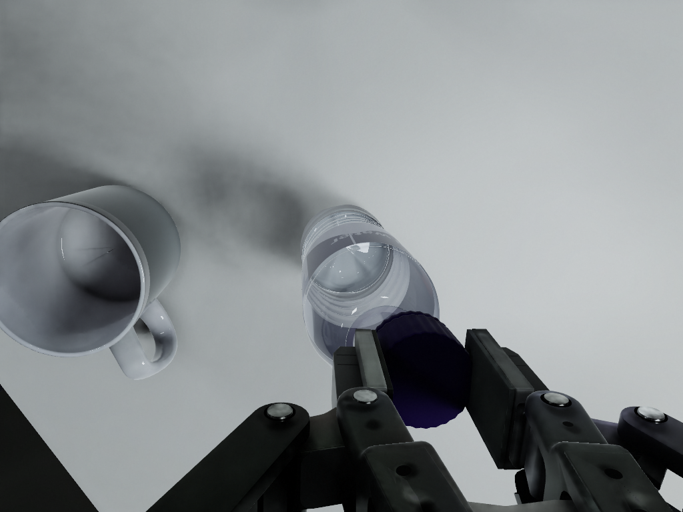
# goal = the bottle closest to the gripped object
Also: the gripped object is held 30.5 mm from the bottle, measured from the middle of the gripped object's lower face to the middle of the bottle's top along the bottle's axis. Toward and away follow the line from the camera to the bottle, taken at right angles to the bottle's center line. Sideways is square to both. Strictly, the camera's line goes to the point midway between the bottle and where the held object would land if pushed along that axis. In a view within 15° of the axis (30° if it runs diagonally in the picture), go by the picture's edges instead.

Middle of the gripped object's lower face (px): (410, 353)
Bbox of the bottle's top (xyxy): [345, 306, 424, 381]
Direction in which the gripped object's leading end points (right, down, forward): [-0.06, -0.15, 0.99]
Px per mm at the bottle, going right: 2.6
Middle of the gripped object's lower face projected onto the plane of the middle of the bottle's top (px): (393, 322)
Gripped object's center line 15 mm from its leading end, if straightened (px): (420, 372)
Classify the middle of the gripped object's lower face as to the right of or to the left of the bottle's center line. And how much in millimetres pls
7 mm right
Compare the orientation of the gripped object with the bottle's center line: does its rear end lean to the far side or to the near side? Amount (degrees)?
4° to the near side
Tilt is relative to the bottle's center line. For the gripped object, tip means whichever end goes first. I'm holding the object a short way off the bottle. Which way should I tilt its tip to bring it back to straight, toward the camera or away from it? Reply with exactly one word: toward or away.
toward
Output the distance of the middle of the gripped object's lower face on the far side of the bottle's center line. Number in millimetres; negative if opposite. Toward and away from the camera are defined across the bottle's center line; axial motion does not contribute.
-7
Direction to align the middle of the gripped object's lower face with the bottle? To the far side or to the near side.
Far side
